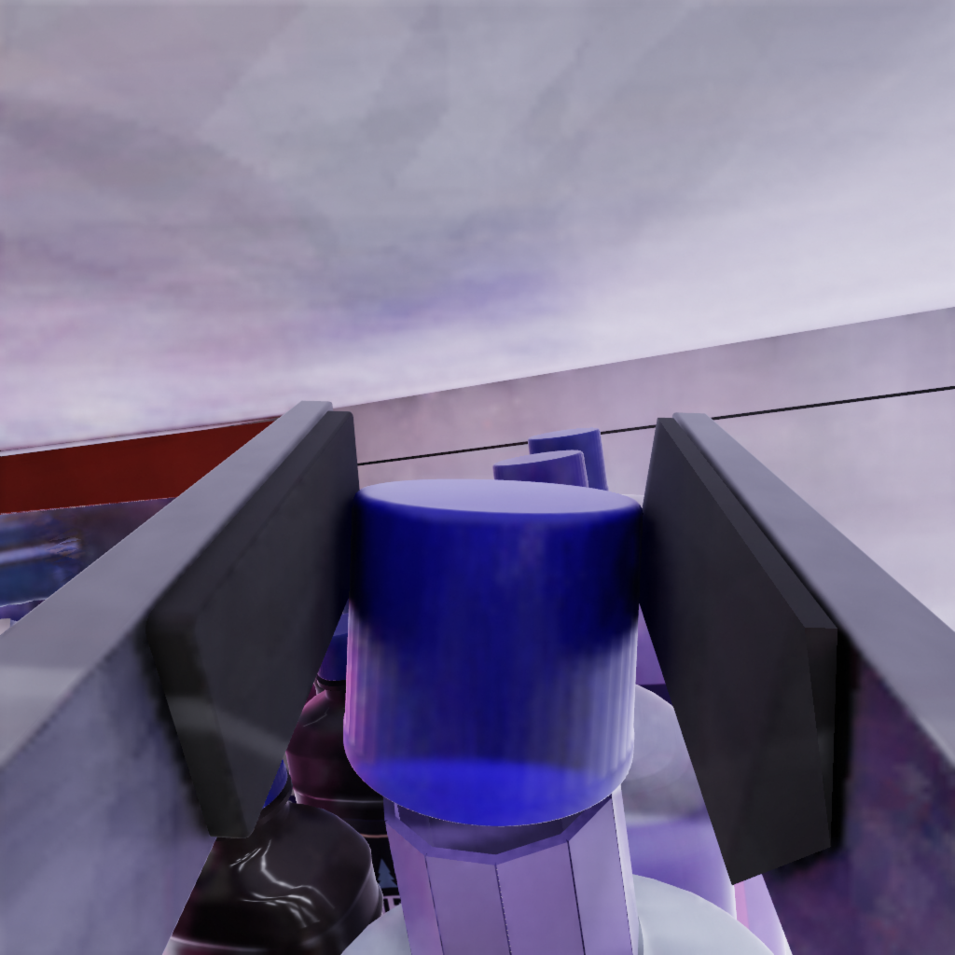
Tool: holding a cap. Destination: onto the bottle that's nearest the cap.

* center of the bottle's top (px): [496, 766]
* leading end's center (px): [487, 726]
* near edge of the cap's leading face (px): [505, 828]
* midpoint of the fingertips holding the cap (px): [497, 492]
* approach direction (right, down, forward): [0.15, 0.98, 0.14]
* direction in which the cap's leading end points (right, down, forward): [-0.04, 1.00, 0.09]
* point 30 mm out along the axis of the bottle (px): [463, 563]
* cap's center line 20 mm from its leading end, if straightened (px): [465, 590]
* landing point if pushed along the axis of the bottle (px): [494, 767]
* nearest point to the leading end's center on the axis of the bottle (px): [489, 726]
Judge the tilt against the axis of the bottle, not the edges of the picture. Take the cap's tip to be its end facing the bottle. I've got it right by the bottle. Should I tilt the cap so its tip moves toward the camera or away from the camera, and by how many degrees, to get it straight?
Tip away from the camera, 2°
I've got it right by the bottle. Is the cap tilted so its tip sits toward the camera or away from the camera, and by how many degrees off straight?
Tip toward the camera, 2°
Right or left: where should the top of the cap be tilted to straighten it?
left
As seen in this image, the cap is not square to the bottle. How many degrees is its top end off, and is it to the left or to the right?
11 degrees, to the right
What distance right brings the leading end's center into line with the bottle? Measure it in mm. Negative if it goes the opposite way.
0.3
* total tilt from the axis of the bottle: 11°
